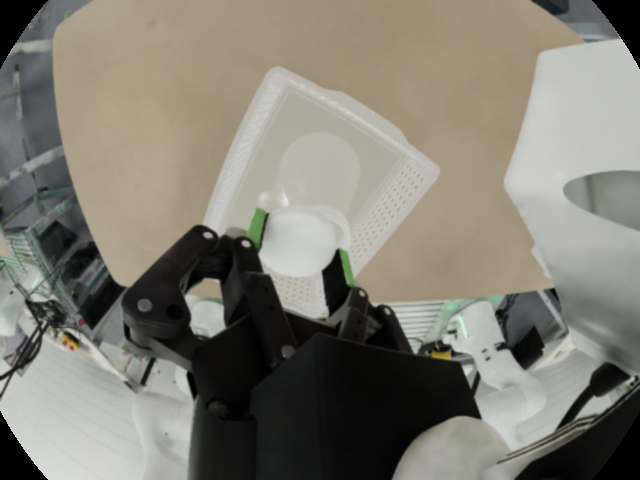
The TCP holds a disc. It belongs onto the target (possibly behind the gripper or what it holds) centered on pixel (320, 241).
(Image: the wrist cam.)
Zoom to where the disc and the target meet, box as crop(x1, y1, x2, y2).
crop(210, 150, 390, 330)
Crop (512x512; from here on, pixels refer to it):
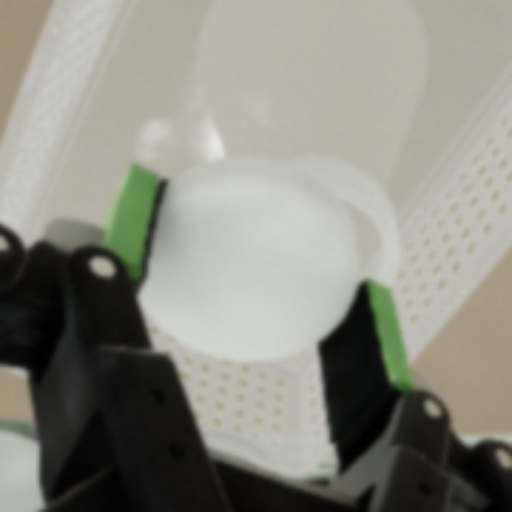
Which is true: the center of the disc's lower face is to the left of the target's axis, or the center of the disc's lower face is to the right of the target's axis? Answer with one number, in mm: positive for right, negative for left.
-16.5
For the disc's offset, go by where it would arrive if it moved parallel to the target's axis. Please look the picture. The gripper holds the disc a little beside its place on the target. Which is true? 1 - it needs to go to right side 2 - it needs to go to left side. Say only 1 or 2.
1
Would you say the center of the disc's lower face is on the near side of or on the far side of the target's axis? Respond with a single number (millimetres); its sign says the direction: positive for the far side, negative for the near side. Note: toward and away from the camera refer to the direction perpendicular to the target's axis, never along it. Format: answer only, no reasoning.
-6.6
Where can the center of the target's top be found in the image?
[313, 259]
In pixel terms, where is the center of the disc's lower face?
[248, 248]
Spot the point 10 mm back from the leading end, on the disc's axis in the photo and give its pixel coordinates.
[246, 274]
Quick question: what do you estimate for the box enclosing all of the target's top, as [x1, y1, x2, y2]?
[225, 180, 401, 327]
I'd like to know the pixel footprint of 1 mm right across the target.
3.9
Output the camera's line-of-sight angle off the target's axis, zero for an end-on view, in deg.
34.4°
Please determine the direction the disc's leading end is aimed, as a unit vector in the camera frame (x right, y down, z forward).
[-0.03, -0.60, 0.80]
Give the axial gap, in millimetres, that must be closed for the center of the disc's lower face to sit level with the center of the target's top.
6.7 mm
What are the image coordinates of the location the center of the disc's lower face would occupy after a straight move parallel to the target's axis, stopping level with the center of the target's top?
[250, 234]
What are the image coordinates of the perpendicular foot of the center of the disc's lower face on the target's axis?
[313, 274]
